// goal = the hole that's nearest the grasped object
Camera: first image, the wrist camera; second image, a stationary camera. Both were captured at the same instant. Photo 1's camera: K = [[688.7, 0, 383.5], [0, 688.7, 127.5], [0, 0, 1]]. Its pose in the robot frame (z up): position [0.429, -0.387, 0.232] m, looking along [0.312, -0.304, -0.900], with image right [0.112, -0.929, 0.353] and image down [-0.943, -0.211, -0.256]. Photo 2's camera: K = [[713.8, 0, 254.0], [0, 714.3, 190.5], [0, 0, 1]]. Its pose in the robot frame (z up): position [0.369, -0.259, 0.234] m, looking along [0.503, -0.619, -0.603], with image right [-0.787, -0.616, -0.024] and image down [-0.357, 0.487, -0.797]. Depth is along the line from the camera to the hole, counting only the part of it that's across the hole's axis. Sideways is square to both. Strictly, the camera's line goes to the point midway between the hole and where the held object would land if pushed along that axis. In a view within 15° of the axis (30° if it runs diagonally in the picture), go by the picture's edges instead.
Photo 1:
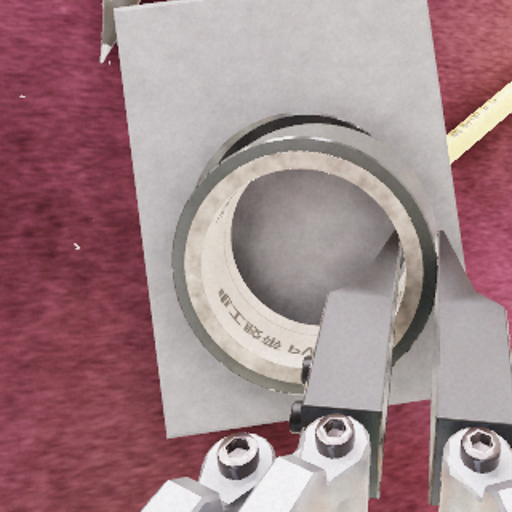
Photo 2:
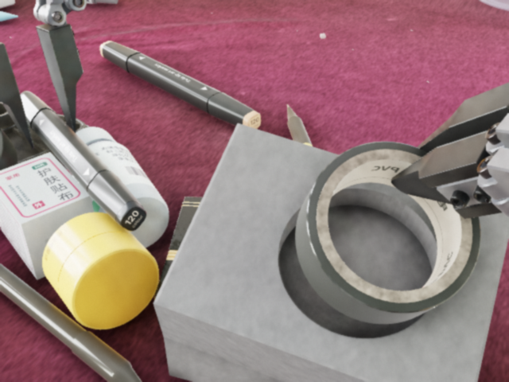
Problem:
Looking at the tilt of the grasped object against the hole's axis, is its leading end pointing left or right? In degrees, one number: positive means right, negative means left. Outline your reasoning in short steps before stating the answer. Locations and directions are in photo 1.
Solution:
Leading end at x=319, y=240
20 mm back along its center line: x=303, y=267
If it were straight, that would be at x=312, y=251
The difference has a component of 8.8 px left
At about 4.69 px/mm, that's 8.8 / 4.69 = 1.9 mm
Its back end leans asin(1.9 / 20) = 5° that way, so its leading end points right
Answer: 5

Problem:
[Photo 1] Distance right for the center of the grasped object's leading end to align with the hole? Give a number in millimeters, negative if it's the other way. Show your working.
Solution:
Leading end at x=319, y=240, hole at x=302, y=224
Gap along the axis ≈ 8.3 mm
Pushed straight in, it lands at x=321, y=236
Its miss has a component of 19.1 px right
Scale that way ≈ 3.93 px/mm
Offset = 19.1 / 3.93 = 4.9 mm
Answer: -4.9

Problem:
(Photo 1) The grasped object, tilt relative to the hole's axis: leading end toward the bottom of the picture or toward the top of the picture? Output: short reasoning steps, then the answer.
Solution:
Leading end at x=319, y=240
20 mm back along its center line: x=303, y=267
If it were straight, that would be at x=312, y=251
The difference has a component of 16.5 px toward the bottom of the picture
At about 4.71 px/mm, that's 16.5 / 4.71 = 3.5 mm
Its back end leans asin(3.5 / 20) = 10° that way, so its leading end points toward the top of the picture
Answer: Up

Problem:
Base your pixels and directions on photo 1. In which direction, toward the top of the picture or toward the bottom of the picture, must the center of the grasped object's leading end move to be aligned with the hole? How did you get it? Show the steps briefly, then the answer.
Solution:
Leading end at x=319, y=240, hole at x=302, y=224
Gap along the axis ≈ 8.3 mm
Pushed straight in, it lands at x=321, y=236
Its miss has a component of 11.4 px toward the bottom of the picture
Scale that way ≈ 3.95 px/mm
Offset = 11.4 / 3.95 = 2.9 mm
Answer: Up
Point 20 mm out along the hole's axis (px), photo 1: x=294, y=233
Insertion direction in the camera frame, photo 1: [-0.02, 0.04, 1.00]
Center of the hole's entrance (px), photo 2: x=359, y=259
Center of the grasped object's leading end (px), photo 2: x=376, y=241
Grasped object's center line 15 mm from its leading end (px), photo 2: x=389, y=229
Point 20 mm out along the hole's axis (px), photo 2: x=368, y=234
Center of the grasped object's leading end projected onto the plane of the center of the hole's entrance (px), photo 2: x=372, y=251
